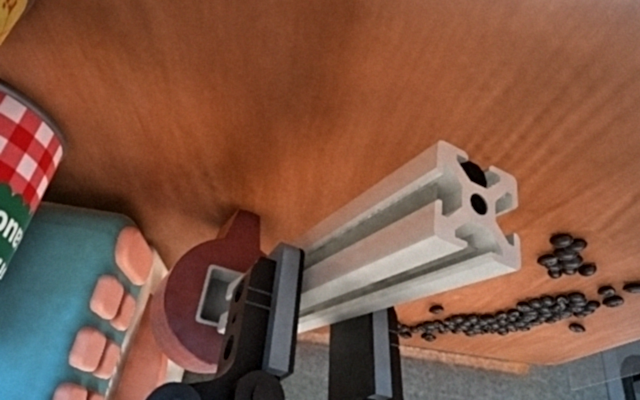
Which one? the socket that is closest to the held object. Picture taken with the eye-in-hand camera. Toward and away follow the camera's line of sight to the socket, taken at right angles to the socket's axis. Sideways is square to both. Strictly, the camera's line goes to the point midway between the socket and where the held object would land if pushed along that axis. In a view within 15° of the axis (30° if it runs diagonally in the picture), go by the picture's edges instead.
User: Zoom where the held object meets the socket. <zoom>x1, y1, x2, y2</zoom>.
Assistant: <zoom>110, 190, 320, 400</zoom>
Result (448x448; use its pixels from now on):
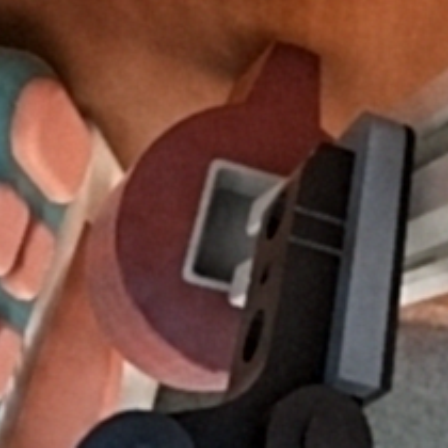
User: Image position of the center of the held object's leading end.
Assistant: x=291, y=262
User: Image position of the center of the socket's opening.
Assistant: x=257, y=232
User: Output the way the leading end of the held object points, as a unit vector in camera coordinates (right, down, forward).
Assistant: [-0.47, 0.36, 0.81]
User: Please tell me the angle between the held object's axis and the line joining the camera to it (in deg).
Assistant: 21 degrees
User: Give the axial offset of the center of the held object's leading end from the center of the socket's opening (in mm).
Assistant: 4.5 mm
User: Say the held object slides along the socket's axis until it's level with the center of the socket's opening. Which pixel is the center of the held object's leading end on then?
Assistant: x=283, y=266
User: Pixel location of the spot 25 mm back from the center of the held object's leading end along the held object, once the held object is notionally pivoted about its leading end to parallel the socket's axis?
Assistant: x=340, y=237
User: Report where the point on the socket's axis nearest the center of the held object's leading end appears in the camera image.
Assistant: x=264, y=228
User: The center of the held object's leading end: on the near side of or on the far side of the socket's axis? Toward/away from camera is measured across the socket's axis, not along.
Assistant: far side
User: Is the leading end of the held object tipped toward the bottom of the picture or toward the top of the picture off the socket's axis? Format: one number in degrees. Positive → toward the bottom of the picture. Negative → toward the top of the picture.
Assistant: -1
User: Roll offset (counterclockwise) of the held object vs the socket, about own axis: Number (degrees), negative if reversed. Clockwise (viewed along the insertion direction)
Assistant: -1
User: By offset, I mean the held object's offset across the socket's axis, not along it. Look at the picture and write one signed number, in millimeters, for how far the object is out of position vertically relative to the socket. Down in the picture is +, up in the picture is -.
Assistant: +8.6 mm
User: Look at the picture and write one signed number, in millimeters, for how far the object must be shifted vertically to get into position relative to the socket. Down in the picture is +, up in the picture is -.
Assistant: -8.6 mm
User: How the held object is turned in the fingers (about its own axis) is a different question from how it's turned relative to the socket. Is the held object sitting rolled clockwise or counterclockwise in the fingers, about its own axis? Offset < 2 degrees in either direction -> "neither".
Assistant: neither
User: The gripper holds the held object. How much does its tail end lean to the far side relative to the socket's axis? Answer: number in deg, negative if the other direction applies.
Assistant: -1
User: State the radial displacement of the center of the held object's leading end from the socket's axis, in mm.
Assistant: 8.7 mm
